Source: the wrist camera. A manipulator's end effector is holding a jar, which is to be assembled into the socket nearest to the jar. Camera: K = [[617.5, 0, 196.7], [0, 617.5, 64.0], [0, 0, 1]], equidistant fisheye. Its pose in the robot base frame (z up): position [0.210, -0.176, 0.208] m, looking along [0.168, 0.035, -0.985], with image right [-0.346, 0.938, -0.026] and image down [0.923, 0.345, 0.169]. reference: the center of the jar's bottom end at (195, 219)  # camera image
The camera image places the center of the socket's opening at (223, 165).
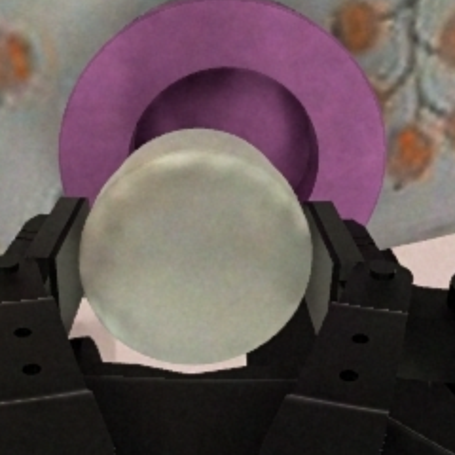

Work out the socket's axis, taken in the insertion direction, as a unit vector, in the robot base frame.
[0.00, 0.00, -1.00]

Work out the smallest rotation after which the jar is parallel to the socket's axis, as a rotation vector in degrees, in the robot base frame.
[0, 1, 0]
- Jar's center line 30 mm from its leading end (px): (192, 270)
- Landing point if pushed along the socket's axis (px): (197, 191)

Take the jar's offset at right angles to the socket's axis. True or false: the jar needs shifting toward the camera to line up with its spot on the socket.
True

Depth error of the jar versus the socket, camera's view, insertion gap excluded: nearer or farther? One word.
farther
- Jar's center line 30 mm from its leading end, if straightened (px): (191, 272)

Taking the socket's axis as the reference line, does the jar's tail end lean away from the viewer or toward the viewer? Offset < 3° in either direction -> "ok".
ok
